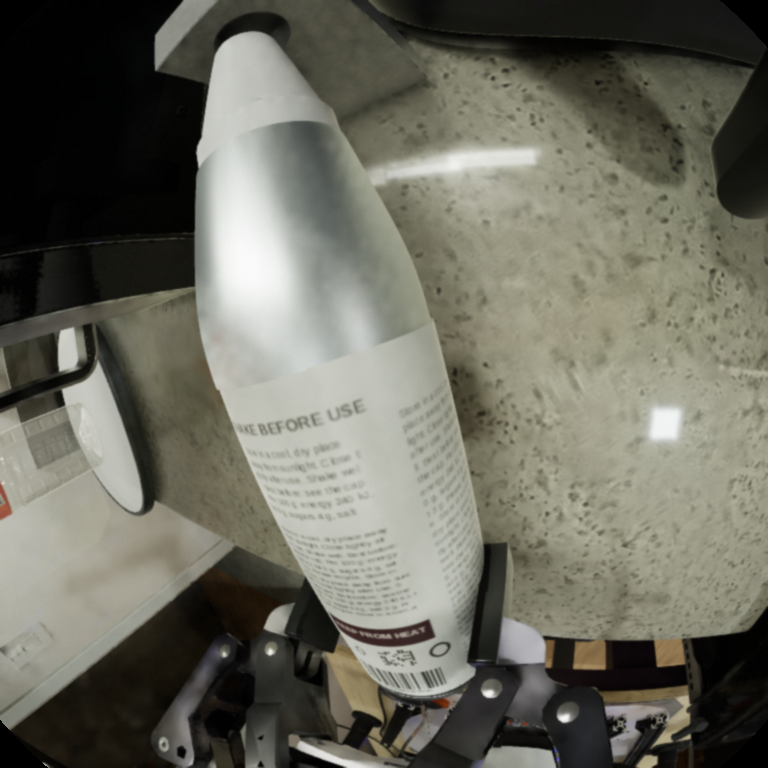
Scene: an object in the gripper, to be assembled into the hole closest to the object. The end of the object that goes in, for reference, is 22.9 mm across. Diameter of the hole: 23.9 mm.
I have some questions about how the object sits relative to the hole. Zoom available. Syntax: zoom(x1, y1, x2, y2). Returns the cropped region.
zoom(110, 0, 430, 320)
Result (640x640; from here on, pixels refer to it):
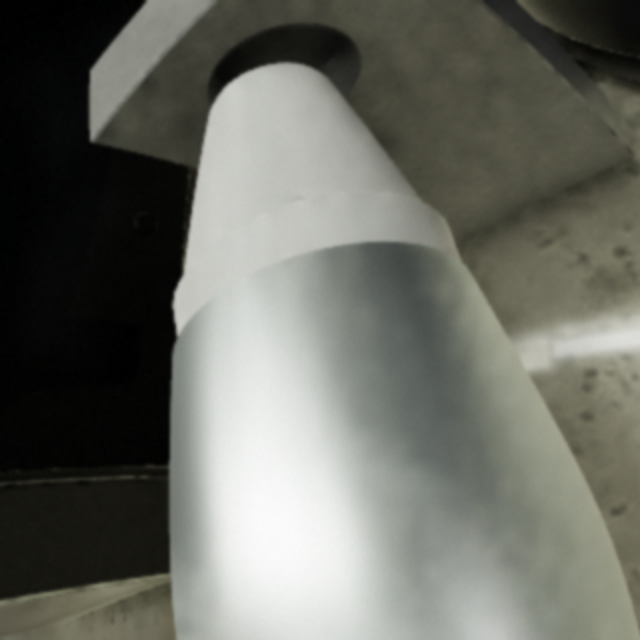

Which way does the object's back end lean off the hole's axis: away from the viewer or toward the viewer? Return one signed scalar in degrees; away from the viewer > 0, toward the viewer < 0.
3

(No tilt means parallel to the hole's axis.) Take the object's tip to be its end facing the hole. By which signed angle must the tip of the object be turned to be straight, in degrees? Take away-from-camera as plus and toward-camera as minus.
+3°
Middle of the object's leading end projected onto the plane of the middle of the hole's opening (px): [264, 71]
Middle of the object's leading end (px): [269, 96]

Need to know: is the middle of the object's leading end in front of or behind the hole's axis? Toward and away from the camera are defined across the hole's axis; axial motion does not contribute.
In front

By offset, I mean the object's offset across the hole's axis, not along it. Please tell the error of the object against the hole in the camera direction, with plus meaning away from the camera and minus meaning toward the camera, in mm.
-2.9 mm
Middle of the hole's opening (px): [284, 78]
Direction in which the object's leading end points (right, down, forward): [-0.27, -0.93, -0.23]
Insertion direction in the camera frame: [-0.28, -0.94, -0.18]
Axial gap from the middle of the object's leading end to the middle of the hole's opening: 6.6 mm
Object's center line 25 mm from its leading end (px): [295, 212]
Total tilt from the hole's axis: 3°
